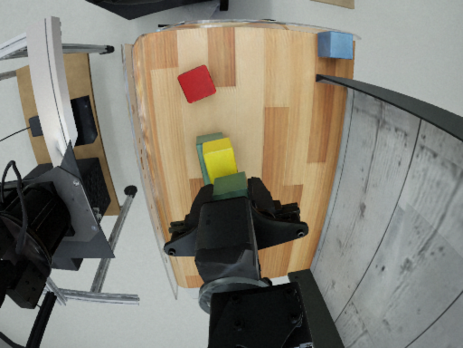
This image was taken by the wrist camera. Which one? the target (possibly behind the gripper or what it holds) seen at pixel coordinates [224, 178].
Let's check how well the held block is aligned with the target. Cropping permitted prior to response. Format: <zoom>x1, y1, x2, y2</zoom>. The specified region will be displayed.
<zoom>160, 140, 270, 250</zoom>
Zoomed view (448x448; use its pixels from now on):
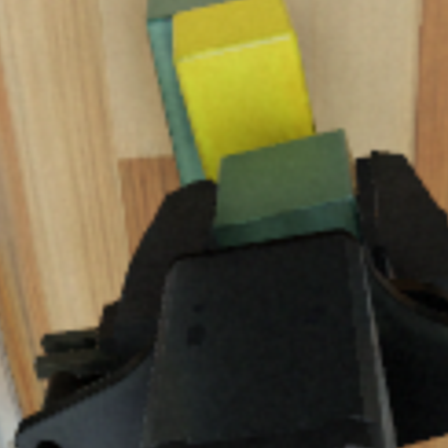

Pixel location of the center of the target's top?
(261, 159)

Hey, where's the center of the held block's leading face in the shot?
(296, 195)

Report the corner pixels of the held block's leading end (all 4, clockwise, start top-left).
(217, 155), (344, 125), (372, 232), (253, 259)

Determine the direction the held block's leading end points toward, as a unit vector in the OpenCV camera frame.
[-0.01, -0.47, 0.88]

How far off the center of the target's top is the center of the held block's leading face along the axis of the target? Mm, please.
8.1 mm

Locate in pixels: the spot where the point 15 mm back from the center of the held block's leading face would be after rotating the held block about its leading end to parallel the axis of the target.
(305, 230)

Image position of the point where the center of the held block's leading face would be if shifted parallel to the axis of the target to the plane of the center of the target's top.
(292, 177)

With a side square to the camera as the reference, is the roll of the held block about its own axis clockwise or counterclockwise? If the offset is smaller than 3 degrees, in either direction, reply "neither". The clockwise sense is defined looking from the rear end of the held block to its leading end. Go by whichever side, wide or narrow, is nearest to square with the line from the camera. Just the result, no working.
counterclockwise

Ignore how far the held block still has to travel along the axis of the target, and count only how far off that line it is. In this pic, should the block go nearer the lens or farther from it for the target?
Nearer

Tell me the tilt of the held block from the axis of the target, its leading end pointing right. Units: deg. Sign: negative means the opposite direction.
6

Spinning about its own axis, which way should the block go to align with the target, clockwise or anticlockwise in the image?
It should go clockwise.

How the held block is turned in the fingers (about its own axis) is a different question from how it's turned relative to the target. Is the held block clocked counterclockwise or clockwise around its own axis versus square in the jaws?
counterclockwise

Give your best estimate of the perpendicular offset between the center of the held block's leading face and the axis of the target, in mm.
9.2 mm
